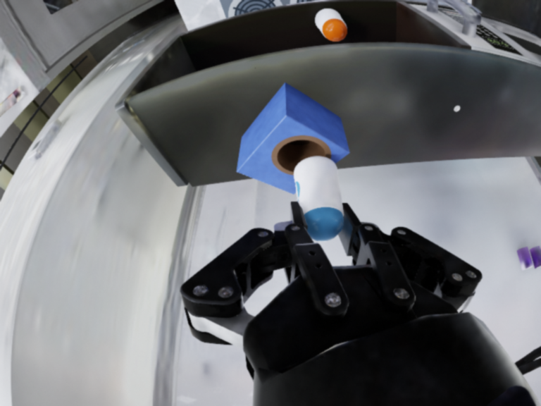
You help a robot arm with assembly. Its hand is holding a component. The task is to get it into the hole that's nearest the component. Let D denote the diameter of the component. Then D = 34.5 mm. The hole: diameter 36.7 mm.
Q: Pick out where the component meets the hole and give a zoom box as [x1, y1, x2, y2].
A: [230, 80, 420, 270]
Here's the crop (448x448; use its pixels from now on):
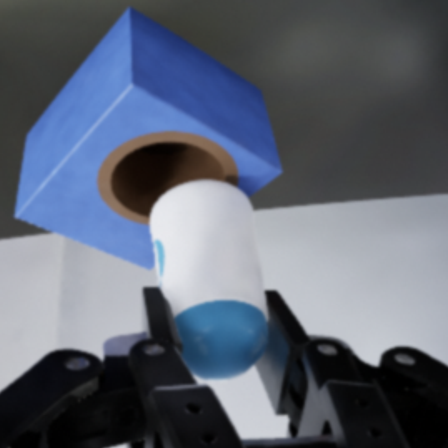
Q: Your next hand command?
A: Tilt the component's tail end 6° away from the camera, pivoting on its leading end. Shift the component 9.8 mm left and 12.4 mm toward the camera. Then guide it straight in.
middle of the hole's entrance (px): (168, 183)
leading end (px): (200, 213)
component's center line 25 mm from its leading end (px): (209, 272)
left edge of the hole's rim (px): (111, 188)
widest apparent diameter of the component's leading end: 98 px
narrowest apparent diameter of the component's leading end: 69 px
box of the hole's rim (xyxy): [110, 141, 225, 218]
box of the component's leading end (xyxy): [151, 176, 249, 246]
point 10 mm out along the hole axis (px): (169, 207)
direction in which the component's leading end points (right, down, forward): [0.02, -0.80, 0.61]
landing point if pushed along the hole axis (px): (200, 205)
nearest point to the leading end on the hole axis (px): (168, 191)
